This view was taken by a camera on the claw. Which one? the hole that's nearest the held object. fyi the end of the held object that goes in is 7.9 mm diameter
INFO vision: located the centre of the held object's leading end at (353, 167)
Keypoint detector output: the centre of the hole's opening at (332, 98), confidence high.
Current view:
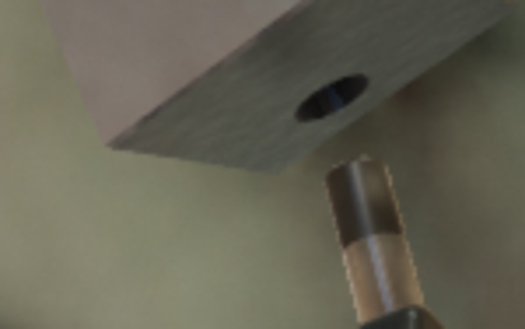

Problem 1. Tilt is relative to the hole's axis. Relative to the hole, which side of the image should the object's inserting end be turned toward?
Left
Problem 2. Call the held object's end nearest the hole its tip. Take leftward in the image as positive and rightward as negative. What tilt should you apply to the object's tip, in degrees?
13°
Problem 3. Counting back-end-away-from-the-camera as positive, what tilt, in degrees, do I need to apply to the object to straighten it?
6 degrees
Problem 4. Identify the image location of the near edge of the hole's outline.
(325, 85)
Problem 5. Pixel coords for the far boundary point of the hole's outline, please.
(338, 110)
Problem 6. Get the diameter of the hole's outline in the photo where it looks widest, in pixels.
84 px
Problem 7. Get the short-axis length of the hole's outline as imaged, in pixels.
28 px
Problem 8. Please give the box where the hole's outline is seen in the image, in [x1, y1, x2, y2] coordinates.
[294, 74, 369, 122]
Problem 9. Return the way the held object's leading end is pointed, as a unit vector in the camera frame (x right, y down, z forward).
[-0.24, -0.84, 0.48]
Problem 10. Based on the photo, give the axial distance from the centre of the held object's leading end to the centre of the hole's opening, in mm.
9 mm
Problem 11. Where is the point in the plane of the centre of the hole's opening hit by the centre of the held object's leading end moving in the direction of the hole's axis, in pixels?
(319, 104)
